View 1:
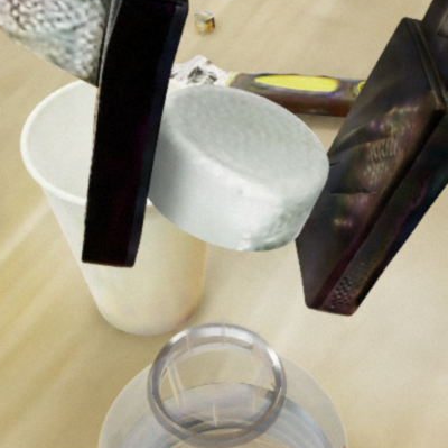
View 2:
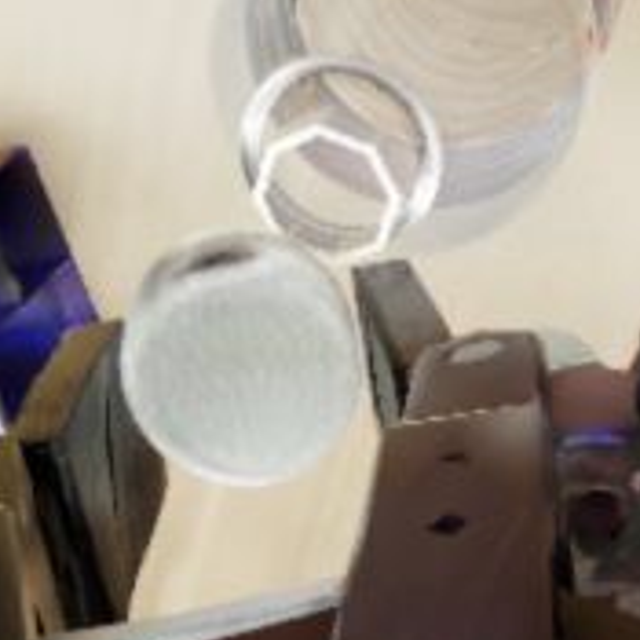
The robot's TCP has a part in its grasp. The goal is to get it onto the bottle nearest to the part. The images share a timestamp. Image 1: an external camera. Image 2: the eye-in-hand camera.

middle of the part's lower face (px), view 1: (224, 193)
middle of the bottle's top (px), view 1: (218, 360)
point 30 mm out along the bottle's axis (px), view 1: (212, 261)
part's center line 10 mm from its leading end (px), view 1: (244, 136)
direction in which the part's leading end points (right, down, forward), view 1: [-0.32, 0.66, 0.68]
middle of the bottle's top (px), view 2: (325, 198)
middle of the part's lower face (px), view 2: (241, 339)
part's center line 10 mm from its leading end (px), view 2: (238, 367)
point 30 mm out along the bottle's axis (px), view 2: (261, 294)
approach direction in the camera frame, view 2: [0.26, -0.51, 0.82]
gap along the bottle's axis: 0.0441 m
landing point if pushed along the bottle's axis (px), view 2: (339, 188)
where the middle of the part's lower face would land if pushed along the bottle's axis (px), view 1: (230, 355)

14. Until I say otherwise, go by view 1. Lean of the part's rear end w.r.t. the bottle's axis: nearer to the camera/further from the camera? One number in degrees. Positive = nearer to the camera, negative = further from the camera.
-8.8

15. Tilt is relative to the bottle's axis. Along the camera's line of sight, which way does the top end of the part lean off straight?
Away from the camera

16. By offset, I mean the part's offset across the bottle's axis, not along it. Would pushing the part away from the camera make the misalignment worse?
Yes

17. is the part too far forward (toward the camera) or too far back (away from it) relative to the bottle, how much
too far back, 1.1 mm

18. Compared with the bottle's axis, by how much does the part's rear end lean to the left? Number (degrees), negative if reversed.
-18.2

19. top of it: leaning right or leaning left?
right

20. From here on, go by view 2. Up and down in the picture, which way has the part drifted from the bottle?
Up

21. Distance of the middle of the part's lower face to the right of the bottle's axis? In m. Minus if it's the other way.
0.0020

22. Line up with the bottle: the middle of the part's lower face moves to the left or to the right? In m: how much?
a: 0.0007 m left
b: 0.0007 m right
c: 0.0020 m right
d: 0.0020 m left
d
